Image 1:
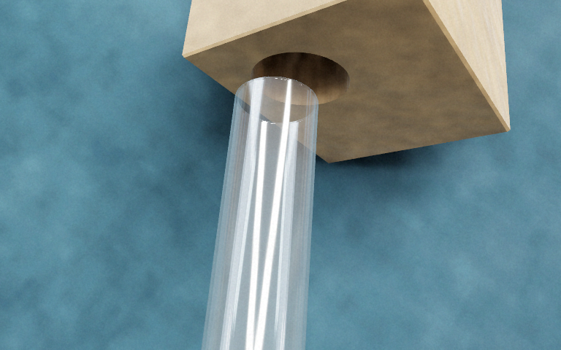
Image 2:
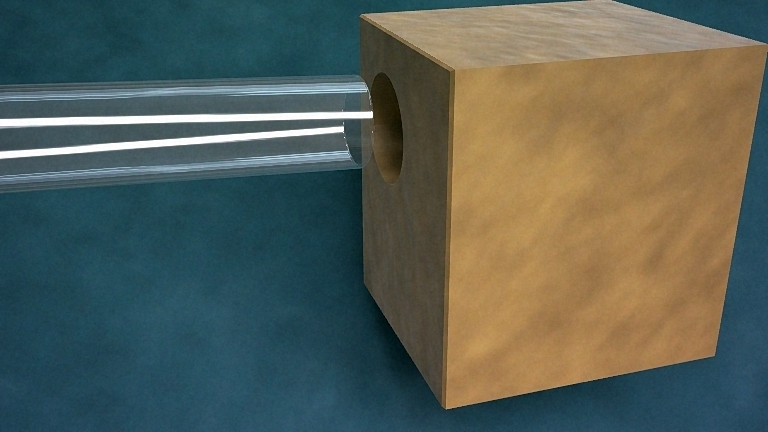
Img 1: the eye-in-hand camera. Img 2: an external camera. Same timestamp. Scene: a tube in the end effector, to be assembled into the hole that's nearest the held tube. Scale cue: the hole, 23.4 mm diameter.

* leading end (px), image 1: (276,101)
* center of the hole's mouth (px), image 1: (300,80)
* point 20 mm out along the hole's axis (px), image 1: (293,158)
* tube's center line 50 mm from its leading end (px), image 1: (257,310)
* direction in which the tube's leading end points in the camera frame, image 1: [0.07, -0.89, 0.45]
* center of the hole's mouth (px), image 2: (385,128)
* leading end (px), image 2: (358,121)
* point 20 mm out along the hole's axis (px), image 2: (290,138)
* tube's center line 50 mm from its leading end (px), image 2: (113,133)
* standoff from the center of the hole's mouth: 4.0 mm
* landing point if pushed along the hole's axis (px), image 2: (376,120)
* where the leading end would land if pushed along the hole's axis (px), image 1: (278,86)

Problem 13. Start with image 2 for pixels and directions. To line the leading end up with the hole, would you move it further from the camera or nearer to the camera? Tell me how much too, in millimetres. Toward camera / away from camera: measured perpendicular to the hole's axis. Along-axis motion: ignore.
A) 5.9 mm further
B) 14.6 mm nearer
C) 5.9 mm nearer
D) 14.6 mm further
C

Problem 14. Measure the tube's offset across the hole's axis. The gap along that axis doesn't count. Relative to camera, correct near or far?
Near

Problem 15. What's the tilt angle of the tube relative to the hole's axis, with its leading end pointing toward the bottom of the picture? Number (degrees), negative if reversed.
2

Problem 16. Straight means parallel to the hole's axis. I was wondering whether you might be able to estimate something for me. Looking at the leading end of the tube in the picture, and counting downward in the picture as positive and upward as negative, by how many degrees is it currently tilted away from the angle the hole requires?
+2°

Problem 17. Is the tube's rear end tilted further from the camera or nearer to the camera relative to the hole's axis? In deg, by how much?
nearer, 4 degrees

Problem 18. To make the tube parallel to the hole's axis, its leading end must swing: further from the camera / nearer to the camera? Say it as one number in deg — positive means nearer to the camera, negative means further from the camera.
4
